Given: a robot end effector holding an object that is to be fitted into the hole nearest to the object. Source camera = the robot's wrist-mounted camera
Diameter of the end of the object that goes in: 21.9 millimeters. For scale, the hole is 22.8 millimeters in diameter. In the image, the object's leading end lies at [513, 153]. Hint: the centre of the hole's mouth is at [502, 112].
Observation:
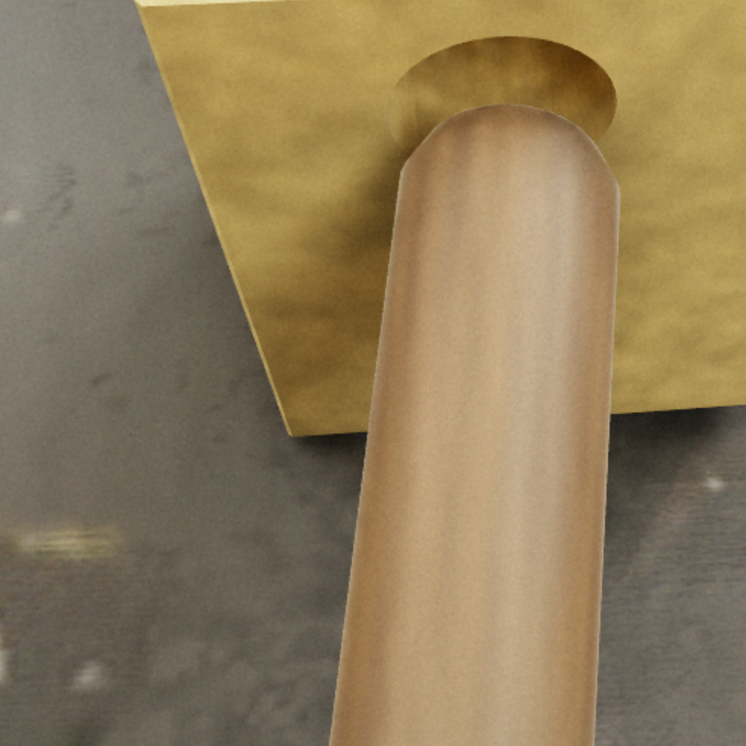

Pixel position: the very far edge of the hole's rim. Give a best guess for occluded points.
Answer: [508, 177]

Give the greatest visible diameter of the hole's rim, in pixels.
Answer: 231 px

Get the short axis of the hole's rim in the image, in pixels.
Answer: 141 px

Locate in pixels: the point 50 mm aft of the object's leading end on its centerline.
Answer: [470, 638]

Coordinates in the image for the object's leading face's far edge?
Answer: [517, 205]

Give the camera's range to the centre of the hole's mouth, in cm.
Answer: 13.7 cm

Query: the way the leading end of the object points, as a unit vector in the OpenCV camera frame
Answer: [0.05, -0.88, 0.48]

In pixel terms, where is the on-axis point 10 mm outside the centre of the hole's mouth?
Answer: [509, 197]

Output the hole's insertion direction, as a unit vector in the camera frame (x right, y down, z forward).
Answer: [-0.10, -0.88, 0.46]

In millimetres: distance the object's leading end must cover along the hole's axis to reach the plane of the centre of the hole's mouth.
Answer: 2.1 mm

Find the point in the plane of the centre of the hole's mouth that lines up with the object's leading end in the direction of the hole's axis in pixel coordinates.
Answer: [512, 136]

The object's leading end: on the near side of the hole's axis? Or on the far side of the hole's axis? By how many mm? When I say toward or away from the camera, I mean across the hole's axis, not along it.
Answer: far side, 4.2 mm

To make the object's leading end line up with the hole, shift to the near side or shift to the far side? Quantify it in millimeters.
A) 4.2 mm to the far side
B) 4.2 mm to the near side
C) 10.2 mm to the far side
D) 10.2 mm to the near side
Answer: B

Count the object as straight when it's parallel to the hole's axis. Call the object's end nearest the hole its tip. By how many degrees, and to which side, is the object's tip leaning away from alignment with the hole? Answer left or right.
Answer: 8 degrees, right

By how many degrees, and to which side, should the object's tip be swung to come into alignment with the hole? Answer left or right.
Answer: 8 degrees, left

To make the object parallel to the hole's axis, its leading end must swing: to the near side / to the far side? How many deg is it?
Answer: near side, 1°

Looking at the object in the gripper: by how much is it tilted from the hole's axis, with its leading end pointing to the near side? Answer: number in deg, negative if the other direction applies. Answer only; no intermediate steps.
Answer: -1
